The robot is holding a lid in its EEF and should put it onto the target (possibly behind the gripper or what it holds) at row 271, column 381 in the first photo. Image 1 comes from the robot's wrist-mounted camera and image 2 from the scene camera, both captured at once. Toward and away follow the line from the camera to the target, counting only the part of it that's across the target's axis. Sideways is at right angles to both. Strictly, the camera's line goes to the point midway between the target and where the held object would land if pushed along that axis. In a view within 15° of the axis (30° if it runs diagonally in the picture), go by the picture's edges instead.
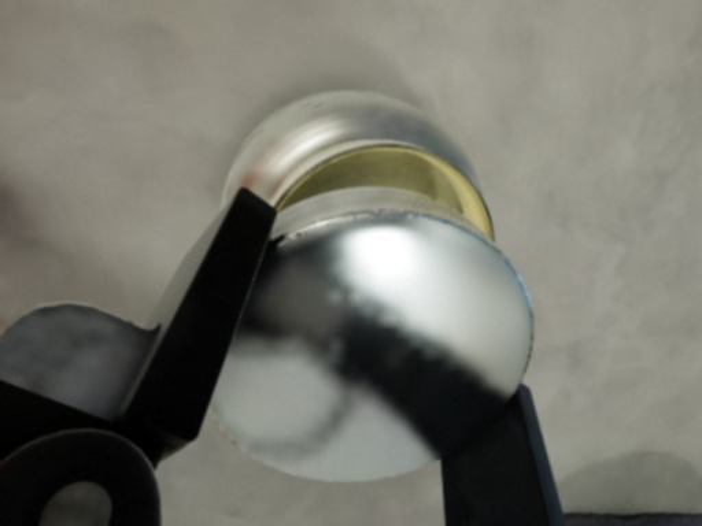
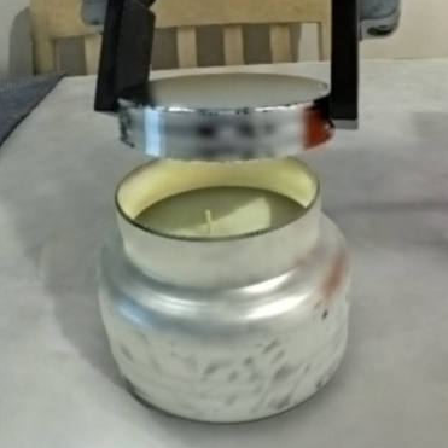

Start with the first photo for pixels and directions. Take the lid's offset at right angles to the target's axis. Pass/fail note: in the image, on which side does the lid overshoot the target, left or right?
Left

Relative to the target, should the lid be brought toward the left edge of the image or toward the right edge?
It should be brought toward the right edge.

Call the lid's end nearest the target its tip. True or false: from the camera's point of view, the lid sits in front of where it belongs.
False

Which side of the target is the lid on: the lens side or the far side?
the far side

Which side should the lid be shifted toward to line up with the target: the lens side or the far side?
the lens side

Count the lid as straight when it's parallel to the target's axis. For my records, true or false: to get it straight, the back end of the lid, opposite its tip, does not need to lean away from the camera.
True

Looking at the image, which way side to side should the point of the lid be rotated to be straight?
Left

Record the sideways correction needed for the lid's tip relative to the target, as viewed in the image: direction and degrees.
Left, 5°

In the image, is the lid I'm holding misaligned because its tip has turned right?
Yes
